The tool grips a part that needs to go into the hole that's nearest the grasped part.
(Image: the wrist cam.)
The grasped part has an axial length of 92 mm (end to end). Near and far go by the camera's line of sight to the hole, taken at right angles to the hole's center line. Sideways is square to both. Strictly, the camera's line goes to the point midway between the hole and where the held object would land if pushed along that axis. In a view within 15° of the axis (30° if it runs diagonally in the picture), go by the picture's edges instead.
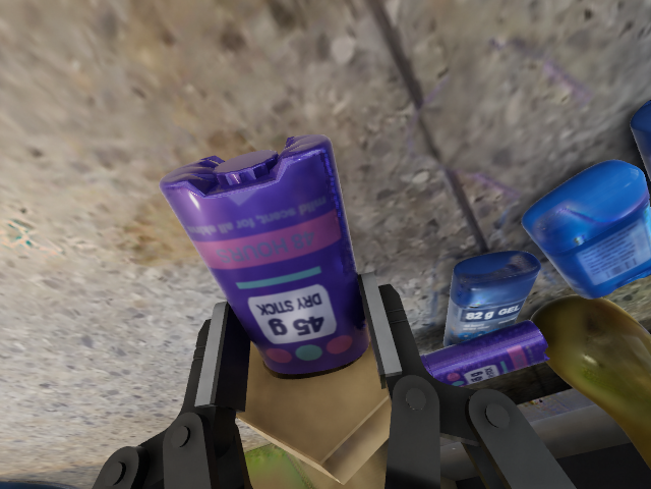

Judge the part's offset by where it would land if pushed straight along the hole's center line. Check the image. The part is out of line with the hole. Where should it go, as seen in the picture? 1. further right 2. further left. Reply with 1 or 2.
2
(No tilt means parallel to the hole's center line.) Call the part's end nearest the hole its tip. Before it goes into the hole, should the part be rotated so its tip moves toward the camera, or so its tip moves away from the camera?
It should be rotated so its tip moves away from the camera.
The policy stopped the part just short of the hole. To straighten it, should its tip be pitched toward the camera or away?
Its tip should be pitched away from the camera.
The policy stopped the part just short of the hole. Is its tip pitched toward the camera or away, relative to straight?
Its tip is pitched toward the camera.
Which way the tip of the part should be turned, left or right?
It should be turned to the right.
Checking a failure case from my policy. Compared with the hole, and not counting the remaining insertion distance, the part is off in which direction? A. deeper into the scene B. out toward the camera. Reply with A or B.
B
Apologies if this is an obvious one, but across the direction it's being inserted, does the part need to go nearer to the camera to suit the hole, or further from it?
further
